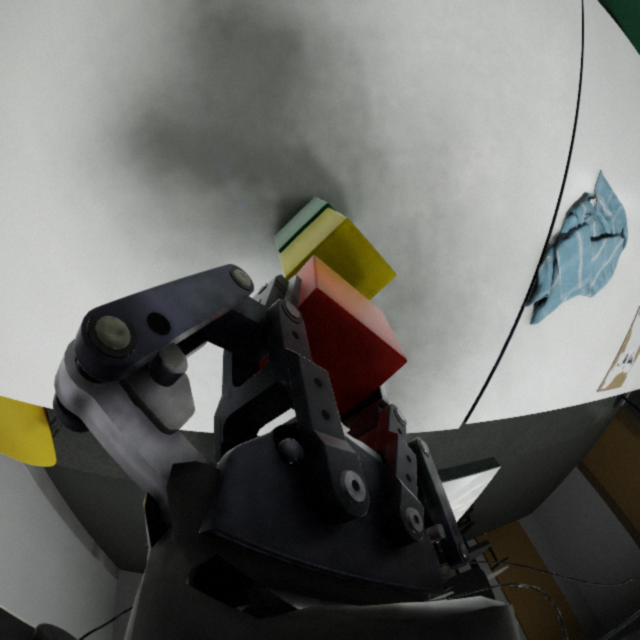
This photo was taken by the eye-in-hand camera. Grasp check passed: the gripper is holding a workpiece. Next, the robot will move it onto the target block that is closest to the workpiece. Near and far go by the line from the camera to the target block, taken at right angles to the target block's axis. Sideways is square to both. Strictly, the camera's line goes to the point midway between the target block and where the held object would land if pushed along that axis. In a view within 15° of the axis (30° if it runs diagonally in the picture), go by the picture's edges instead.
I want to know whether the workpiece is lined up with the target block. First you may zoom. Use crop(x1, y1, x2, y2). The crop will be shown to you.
crop(170, 180, 450, 460)
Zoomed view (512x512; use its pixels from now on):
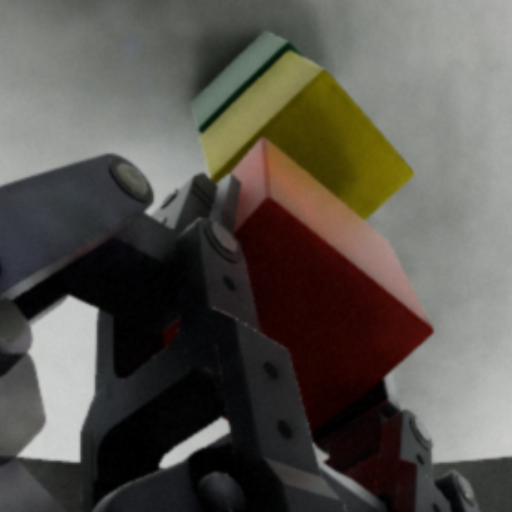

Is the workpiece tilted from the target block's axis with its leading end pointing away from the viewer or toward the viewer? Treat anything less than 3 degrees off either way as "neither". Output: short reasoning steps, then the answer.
Leading end at x=272, y=251
30 mm back along its center line: x=276, y=303
If it were straight, that would be at x=295, y=305
The difference has a component of 10.4 px toward the viewer
At about 3.35 px/mm, that's 10.4 / 3.35 = 3.1 mm
Its tail end leans asin(3.1 / 30) = 6° that way, so its leading end points away from the viewer
=> away

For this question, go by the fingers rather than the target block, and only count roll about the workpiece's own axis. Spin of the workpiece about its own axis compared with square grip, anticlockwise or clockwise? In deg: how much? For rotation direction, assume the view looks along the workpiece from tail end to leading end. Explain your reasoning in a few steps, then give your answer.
Across its leading end, its midline runs from x=220, y=306 to x=329, y=190
Square in the fingers, that would run from x=212, y=300 to x=336, y=197
So it's rolled about 7° anticlockwise
=> 7 degrees anticlockwise

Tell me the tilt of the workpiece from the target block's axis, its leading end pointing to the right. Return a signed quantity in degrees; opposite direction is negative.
7

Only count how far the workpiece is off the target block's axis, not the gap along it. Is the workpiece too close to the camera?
No.

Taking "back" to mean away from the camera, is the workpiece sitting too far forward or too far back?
too far back

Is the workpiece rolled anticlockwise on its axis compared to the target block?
yes

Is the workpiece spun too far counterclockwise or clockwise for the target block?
Counterclockwise

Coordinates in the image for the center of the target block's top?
x=318, y=176

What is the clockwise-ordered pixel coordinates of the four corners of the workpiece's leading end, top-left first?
x=262, y=134, x=389, y=241, x=280, y=348, x=155, y=260

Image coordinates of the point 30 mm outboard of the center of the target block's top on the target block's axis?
x=347, y=212

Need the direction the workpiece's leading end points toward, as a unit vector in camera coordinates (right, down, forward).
[-0.04, -0.44, 0.90]

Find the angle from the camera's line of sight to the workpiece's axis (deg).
25

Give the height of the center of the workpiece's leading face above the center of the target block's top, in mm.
20.8

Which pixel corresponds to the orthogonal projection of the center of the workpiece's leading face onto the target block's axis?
x=337, y=199

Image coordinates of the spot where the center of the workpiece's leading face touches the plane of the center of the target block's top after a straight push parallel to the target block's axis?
x=259, y=222
